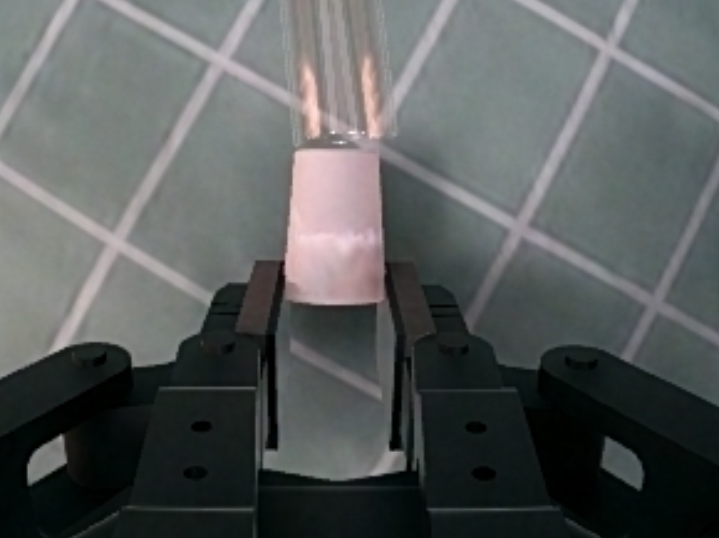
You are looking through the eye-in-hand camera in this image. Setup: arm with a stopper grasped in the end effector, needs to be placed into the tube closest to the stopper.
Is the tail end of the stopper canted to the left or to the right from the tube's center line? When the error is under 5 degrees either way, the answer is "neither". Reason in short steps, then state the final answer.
Leading end at x=336, y=150
20 mm back along its center line: x=335, y=256
If it were straight, that would be at x=348, y=255
The difference has a component of 12.9 px to the left
At about 5.3 px/mm, that's 12.9 / 5.3 = 2.4 mm
Its tail end leans asin(2.4 / 20) = 7° that way, so its leading end points to the right
Final answer: left
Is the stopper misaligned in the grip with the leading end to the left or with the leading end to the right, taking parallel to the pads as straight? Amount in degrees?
0 degrees
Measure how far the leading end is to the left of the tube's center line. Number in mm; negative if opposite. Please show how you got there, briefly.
Leading end at x=336, y=150, tube at x=345, y=140
Gap along the axis ≈ 1.8 mm
Pushed straight in, it lands at x=335, y=141
Its miss has a component of 10.1 px to the left
Scale that way ≈ 5.27 px/mm
Offset = 10.1 / 5.27 = 1.9 mm
Final answer: 1.9
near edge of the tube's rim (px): x=345, y=135
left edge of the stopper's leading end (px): x=294, y=150
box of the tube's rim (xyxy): [298, 133, 393, 146]
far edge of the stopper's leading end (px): x=337, y=152
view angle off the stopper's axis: 87 degrees
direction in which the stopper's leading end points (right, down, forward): [0.02, -1.00, 0.09]
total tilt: 7 degrees
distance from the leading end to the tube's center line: 1.9 mm
